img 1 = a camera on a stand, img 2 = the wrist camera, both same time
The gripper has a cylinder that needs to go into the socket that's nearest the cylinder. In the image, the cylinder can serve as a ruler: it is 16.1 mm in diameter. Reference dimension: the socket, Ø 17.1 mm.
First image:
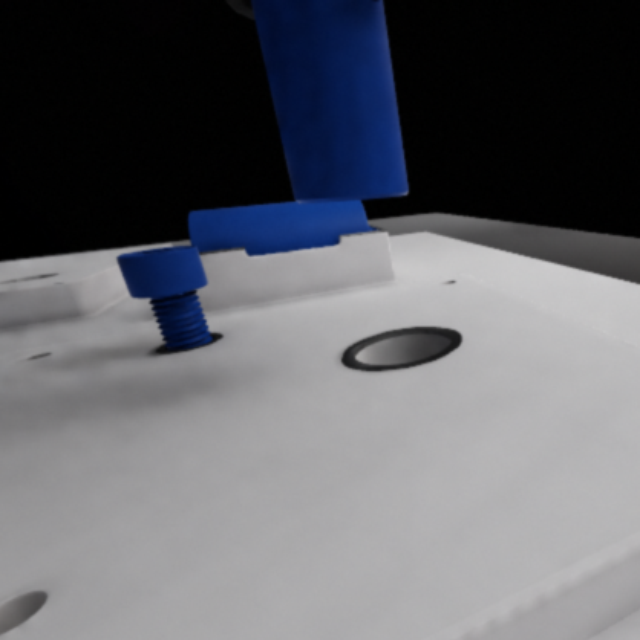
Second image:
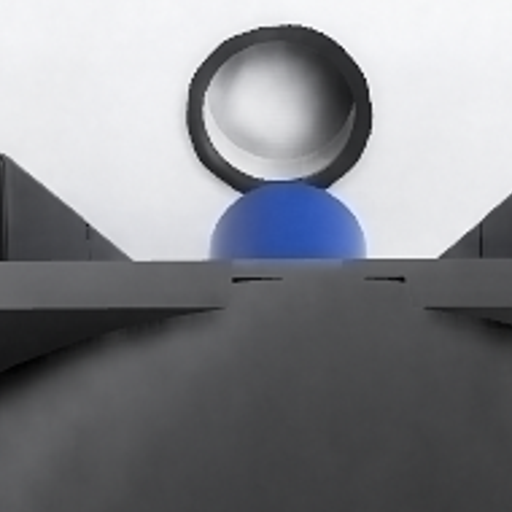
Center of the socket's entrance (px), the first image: (403, 345)
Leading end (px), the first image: (354, 198)
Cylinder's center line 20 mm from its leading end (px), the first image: (327, 44)
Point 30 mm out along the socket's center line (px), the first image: (372, 169)
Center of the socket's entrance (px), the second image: (278, 113)
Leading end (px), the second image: (287, 253)
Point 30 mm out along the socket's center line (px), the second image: (270, 222)
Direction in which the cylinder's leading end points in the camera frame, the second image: [0.08, -0.45, 0.89]
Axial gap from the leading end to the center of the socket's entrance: 26 mm
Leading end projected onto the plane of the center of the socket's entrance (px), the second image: (292, 157)
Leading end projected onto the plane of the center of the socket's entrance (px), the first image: (384, 357)
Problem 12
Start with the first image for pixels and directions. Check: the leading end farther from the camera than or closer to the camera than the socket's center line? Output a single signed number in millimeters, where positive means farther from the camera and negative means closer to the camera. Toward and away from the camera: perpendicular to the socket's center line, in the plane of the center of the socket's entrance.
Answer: -4
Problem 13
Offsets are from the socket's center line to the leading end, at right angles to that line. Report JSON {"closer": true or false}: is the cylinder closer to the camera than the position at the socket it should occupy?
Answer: {"closer": true}
